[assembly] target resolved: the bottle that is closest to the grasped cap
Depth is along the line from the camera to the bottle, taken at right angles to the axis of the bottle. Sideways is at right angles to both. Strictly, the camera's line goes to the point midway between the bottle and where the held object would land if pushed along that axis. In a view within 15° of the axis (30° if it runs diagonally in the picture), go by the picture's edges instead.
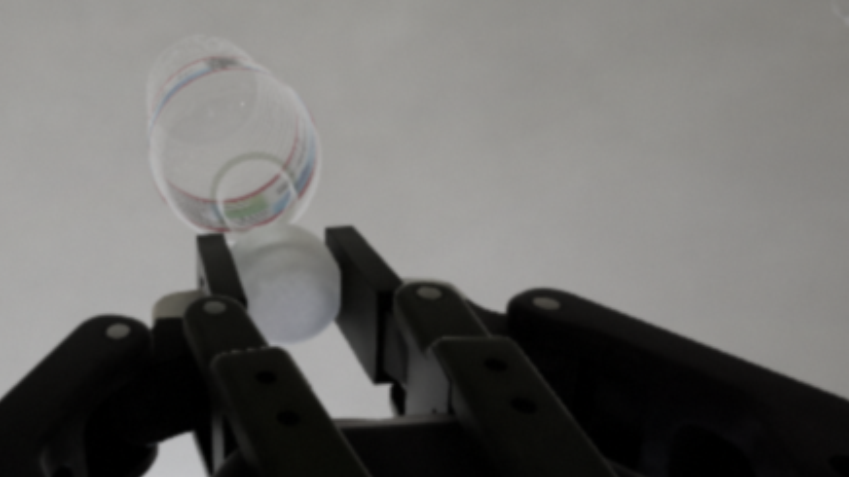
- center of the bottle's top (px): (260, 207)
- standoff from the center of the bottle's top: 32.9 mm

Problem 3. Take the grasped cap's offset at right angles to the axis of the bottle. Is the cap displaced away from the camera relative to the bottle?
Yes

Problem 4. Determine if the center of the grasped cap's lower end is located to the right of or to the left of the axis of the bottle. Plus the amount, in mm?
left, 4.1 mm
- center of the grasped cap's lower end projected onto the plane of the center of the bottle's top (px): (253, 224)
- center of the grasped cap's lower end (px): (276, 275)
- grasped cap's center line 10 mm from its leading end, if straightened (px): (285, 295)
